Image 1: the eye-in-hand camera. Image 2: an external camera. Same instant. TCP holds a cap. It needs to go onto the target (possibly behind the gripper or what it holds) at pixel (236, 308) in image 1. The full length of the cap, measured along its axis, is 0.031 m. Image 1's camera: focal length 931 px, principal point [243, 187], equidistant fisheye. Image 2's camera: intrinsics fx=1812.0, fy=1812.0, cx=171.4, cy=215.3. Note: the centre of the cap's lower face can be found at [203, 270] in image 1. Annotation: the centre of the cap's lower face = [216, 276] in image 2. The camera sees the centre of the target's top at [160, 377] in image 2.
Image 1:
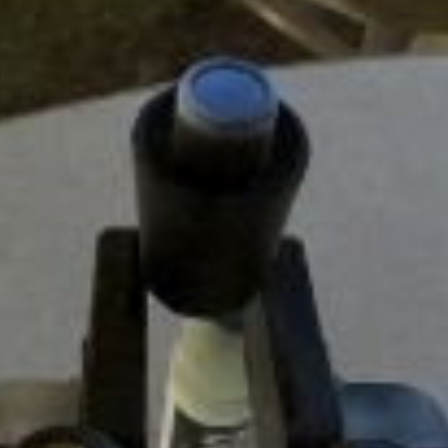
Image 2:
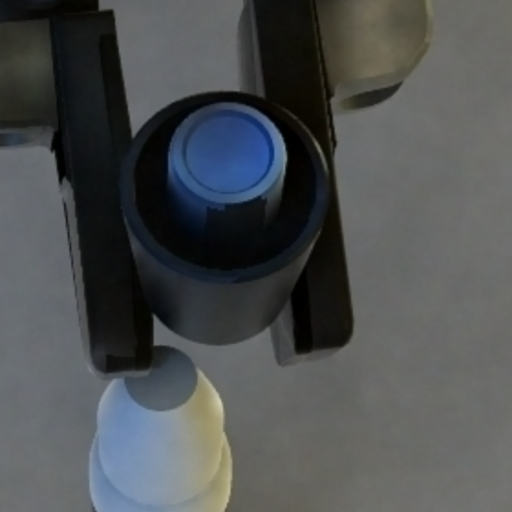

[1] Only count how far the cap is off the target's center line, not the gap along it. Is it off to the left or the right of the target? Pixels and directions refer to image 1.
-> left
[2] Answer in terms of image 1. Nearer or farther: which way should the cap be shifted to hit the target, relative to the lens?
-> Farther
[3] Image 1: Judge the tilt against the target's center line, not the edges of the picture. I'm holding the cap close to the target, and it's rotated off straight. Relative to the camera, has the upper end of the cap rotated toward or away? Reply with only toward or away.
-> away
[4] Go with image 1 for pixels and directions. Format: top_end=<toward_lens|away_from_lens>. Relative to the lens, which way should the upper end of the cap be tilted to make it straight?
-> top_end=toward_lens
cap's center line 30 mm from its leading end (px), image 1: [228, 92]
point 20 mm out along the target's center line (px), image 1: [253, 239]
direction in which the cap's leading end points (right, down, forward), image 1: [-0.12, 0.66, 0.74]
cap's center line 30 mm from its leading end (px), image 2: [227, 154]
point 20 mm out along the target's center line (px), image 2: [161, 287]
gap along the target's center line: 16.5 mm
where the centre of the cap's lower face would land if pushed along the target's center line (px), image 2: [212, 350]
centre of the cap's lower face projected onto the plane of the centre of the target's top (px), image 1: [194, 324]
